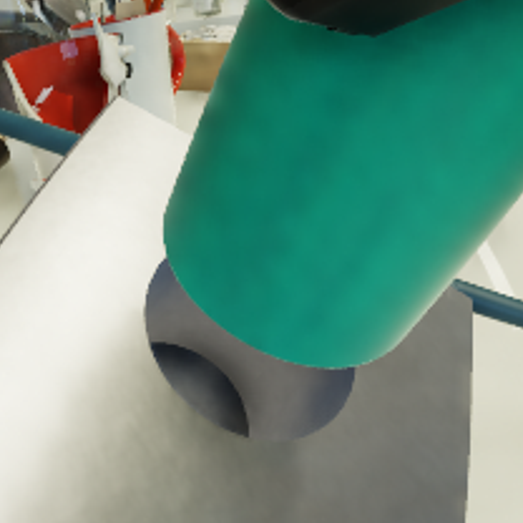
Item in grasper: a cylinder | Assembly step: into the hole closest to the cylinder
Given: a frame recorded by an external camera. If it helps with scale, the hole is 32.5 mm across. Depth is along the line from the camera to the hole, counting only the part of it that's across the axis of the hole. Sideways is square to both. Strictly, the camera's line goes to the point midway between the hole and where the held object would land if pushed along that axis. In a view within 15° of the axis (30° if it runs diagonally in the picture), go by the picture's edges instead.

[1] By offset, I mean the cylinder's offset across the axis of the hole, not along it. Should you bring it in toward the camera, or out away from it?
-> Out away from it
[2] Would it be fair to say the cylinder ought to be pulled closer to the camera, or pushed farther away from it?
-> pushed
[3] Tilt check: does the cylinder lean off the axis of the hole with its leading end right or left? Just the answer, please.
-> Right
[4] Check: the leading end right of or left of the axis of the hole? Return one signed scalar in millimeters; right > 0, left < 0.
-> -3
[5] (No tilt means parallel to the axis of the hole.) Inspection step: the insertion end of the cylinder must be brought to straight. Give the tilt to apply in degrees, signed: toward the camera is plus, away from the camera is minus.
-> -4°
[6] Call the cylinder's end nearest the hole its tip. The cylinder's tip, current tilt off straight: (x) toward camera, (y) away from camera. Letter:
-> x
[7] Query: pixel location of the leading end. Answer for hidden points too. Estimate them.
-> x=292, y=257
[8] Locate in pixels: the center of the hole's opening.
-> x=257, y=329
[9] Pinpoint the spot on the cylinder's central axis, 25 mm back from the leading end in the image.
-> x=402, y=62
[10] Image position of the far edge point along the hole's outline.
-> x=310, y=269
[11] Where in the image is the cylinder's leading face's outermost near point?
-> x=219, y=331
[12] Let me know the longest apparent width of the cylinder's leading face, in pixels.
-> 269 px
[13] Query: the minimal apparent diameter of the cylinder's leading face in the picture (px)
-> 173 px
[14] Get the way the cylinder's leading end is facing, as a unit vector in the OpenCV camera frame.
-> [-0.36, 0.69, 0.63]
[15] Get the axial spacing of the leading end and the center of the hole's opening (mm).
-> 19 mm
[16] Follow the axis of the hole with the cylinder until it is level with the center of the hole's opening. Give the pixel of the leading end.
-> x=223, y=336
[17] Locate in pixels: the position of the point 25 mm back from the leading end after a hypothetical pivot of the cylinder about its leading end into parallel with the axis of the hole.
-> x=433, y=93
